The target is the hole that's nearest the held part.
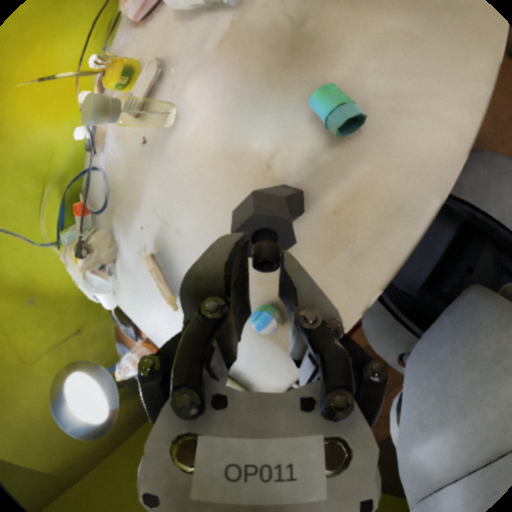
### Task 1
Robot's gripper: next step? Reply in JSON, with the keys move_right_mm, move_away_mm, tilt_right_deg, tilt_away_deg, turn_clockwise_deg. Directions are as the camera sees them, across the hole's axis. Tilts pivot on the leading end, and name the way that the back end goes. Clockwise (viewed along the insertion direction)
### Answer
{"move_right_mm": -0.4, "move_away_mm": 5.0, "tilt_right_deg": 5, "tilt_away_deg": -7, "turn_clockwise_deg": 0}
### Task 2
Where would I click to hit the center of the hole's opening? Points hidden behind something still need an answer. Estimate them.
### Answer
x=264, y=238
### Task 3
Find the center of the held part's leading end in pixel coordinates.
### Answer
x=266, y=249
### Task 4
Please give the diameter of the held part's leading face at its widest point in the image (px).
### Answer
29 px
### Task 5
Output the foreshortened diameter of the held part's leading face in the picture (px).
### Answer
18 px
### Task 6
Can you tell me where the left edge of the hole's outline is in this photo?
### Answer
x=250, y=240
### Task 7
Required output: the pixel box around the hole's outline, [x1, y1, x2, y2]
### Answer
[251, 228, 278, 248]
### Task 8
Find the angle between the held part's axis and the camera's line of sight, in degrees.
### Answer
51.2°
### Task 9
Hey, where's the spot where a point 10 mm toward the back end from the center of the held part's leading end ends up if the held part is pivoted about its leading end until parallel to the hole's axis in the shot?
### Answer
x=267, y=262
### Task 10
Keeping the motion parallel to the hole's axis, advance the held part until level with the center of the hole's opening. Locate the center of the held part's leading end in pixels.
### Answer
x=264, y=232
